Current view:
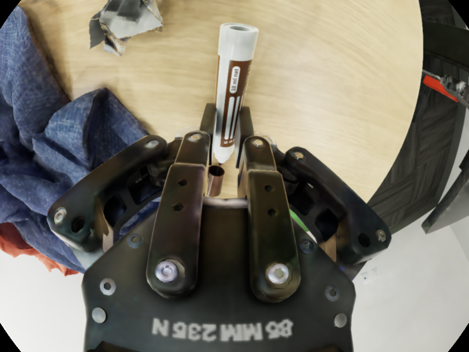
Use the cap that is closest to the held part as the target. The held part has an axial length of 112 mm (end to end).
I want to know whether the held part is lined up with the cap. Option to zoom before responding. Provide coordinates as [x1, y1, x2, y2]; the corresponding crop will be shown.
[180, 110, 280, 210]
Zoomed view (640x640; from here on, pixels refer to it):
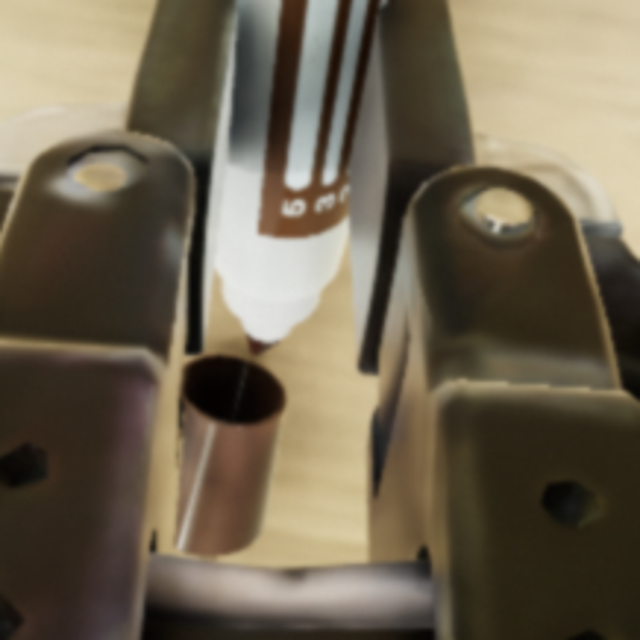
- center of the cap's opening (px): [231, 388]
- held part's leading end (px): [266, 348]
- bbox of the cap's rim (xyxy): [180, 356, 281, 423]
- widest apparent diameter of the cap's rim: 103 px
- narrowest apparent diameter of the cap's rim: 64 px
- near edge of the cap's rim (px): [222, 421]
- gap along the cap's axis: 4.6 mm
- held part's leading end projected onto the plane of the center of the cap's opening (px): [259, 375]
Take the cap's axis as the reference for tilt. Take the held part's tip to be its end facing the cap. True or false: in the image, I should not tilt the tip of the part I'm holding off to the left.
False
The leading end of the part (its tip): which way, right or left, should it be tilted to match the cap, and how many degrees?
Left, 5°
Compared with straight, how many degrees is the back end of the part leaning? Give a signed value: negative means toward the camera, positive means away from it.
-18°
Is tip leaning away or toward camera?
away
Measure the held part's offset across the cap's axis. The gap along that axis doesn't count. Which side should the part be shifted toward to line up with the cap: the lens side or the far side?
the lens side
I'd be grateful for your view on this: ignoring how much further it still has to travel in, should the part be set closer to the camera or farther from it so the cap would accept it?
closer
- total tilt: 19 deg
